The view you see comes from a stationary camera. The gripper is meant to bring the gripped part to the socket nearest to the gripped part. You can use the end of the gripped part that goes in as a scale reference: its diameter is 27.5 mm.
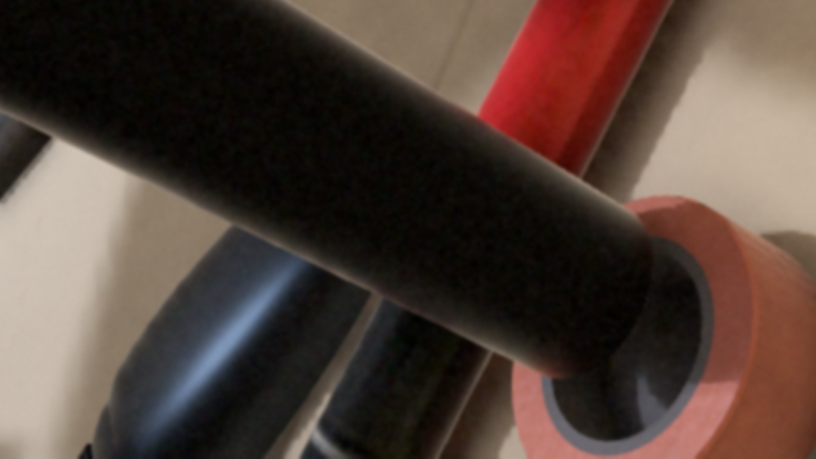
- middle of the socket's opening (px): [622, 342]
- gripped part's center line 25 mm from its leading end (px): [460, 223]
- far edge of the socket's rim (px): [563, 313]
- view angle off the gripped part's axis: 49.5 degrees
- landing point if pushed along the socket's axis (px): [604, 301]
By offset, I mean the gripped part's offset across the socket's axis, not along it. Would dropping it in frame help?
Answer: Yes
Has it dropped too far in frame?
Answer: No
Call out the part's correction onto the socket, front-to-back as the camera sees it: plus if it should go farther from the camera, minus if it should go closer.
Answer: -7.2 mm
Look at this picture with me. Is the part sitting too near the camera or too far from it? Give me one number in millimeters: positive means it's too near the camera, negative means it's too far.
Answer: -7.2 mm
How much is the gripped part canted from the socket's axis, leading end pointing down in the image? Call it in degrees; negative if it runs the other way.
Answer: 2.0
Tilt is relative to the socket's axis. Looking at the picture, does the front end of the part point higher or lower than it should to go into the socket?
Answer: lower
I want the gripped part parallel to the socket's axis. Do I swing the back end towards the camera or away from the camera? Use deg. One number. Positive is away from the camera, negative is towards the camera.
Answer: -0.5
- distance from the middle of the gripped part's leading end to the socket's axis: 0.84 cm
